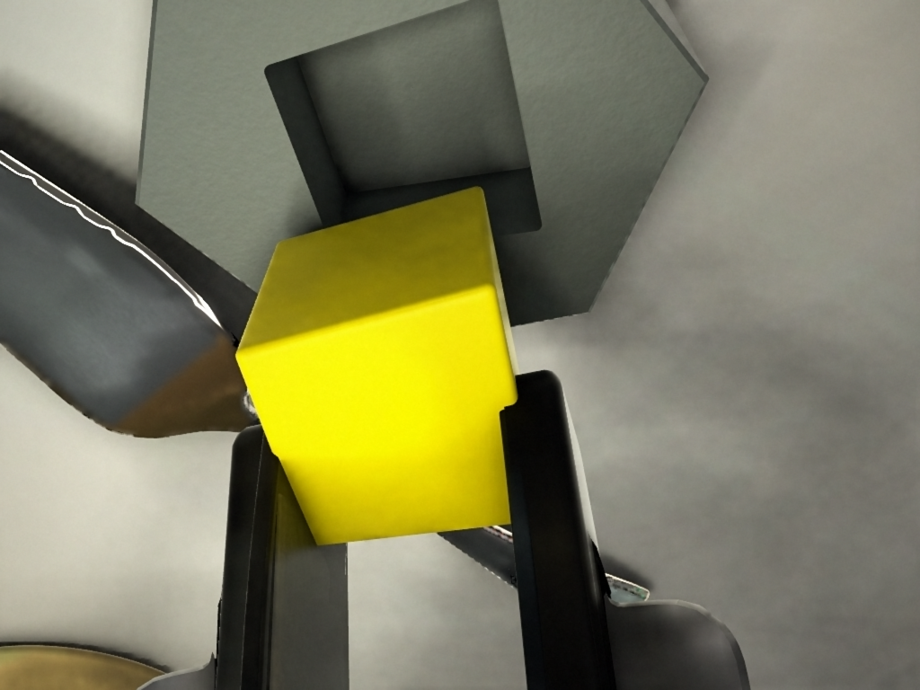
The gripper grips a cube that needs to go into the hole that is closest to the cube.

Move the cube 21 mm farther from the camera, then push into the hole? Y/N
No. That move goes the wrong way. Tilt the cube's rear end 9.9° farther from the camera, pivoting on its leading end. Shift the cube 21 mm closer to the camera. Then push it straight in.

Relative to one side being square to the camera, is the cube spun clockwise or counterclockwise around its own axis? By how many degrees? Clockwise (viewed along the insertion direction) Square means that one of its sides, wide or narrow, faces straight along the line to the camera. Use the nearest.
counterclockwise, 16.5°

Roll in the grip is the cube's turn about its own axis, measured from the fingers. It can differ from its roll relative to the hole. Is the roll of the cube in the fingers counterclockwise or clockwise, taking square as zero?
clockwise

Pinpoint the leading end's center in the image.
[403, 310]

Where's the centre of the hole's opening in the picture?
[409, 146]

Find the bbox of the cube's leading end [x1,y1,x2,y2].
[277, 187, 519, 408]

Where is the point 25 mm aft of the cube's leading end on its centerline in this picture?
[396, 416]

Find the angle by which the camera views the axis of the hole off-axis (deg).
27.7°

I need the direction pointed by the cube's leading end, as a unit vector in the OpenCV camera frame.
[-0.02, -0.50, 0.86]

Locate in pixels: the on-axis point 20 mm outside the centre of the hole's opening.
[405, 233]

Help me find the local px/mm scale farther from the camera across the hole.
7.2

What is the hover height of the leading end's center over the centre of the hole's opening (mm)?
6 mm

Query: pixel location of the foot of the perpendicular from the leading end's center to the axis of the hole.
[408, 170]

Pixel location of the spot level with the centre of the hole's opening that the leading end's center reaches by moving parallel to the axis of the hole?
[404, 283]
